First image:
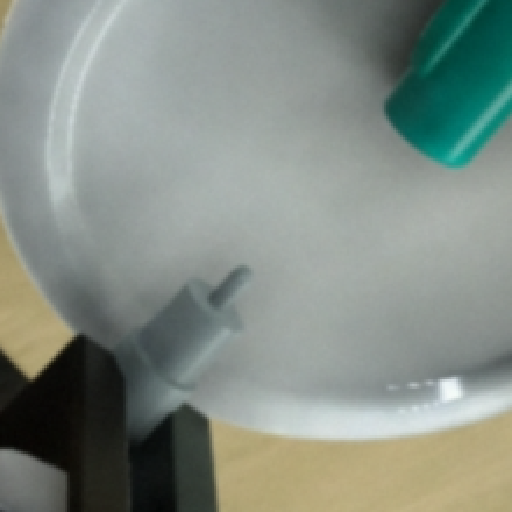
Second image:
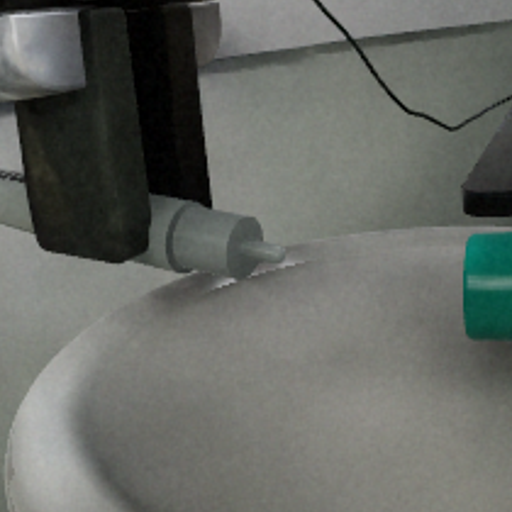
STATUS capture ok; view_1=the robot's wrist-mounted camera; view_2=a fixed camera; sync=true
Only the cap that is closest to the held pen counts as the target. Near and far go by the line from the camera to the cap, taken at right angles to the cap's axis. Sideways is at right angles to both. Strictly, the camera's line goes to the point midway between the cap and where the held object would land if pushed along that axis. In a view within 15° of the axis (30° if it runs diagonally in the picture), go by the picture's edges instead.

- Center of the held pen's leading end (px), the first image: [250, 268]
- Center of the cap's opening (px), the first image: [424, 133]
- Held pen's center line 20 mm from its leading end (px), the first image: [148, 376]
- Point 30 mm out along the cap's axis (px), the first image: [283, 305]
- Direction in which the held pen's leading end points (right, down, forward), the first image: [0.63, -0.73, -0.26]
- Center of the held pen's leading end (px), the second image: [284, 256]
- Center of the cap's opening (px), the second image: [470, 286]
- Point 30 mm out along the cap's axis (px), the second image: [240, 285]
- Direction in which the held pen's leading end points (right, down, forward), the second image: [0.81, 0.11, -0.57]
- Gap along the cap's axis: 2.66 cm
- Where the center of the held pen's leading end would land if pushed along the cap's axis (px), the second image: [477, 253]
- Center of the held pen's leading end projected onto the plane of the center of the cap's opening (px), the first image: [375, 111]

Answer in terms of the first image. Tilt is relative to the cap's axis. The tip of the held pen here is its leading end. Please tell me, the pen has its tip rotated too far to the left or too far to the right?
Too far to the right.

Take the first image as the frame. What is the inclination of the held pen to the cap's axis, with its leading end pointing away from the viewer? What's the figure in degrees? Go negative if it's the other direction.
11

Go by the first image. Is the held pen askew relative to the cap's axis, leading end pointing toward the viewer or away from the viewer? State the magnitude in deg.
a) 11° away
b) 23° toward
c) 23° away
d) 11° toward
a

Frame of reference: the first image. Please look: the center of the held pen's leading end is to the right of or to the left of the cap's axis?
Left

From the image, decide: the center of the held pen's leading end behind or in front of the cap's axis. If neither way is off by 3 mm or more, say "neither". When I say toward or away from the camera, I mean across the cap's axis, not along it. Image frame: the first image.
In front

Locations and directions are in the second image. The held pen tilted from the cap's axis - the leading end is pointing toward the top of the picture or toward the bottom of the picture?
Down
